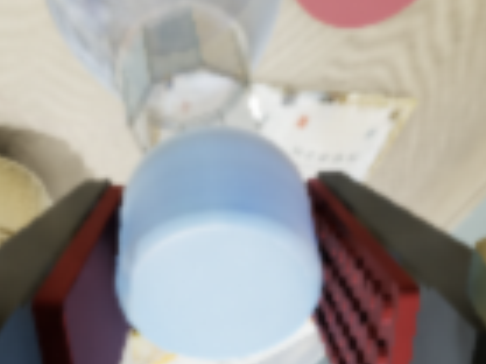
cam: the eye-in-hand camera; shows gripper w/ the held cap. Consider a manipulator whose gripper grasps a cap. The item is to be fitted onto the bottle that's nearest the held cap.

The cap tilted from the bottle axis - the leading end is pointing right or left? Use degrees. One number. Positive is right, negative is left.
+5
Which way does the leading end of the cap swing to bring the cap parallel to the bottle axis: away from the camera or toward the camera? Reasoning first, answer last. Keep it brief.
Leading end at (215, 209)
20 mm back along its center line: (219, 289)
If it were straight, that would be at (234, 299)
The difference has a component of 11.9 px toward the camera
At about 4.01 px/mm, that's 11.9 / 4.01 = 3.0 mm
Its tail end leans asin(3.0 / 20) = 9° that way, so its leading end points away from the camera
So: toward
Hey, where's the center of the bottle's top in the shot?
(196, 127)
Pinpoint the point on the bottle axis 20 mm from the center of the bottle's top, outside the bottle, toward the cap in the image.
(211, 198)
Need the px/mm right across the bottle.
5.2
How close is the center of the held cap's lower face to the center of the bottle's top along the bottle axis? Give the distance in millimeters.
22.6 mm
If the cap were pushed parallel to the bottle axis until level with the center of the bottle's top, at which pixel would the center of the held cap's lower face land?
(198, 127)
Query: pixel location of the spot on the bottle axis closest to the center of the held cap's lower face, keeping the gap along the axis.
(213, 209)
